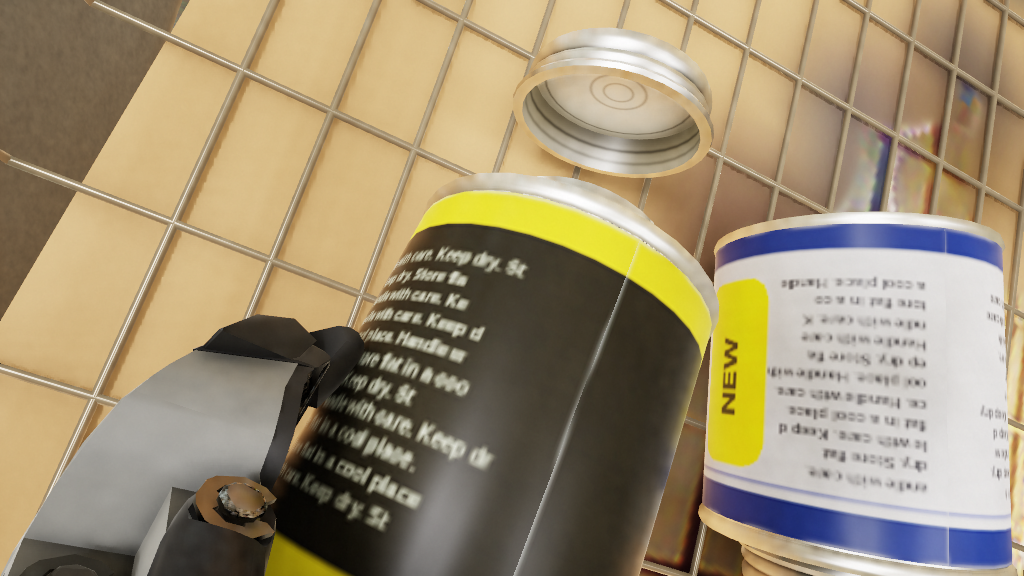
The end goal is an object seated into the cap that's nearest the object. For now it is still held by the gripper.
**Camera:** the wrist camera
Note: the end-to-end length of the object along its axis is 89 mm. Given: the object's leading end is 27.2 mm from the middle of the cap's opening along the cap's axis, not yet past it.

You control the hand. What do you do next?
Swing the object's back end 7 degrees right and 11 degrees to the far side, pivoting on its leading end. Then guide it straight in.
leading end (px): x=581, y=233
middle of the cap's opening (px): x=608, y=130
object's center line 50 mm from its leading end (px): x=495, y=433
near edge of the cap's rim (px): x=622, y=77
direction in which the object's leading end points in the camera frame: [0.39, -0.84, 0.39]
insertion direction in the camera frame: [0.27, -0.94, 0.21]
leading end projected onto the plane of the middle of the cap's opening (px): x=609, y=131
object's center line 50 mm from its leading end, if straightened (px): x=523, y=446
